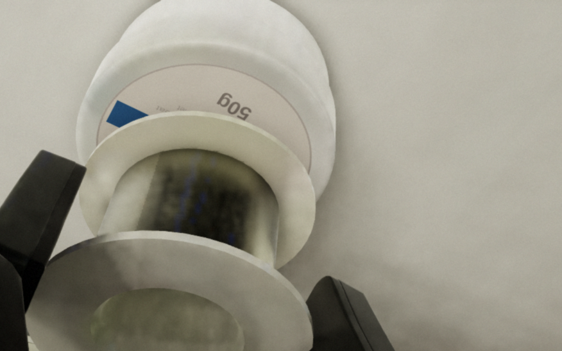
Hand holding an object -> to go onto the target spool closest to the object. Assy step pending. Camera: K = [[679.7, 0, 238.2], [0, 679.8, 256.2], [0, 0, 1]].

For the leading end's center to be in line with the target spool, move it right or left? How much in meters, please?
0.0014 m left
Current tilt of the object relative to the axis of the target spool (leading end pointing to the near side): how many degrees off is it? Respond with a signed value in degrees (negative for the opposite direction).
+1
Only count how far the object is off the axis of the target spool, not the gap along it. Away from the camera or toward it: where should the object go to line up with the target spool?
Away from it
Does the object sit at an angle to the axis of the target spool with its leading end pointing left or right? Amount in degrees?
1° left
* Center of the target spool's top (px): (201, 159)
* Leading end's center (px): (196, 206)
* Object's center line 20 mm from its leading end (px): (179, 283)
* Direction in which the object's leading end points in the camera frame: [0.10, -0.70, 0.71]
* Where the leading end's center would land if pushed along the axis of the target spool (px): (216, 125)
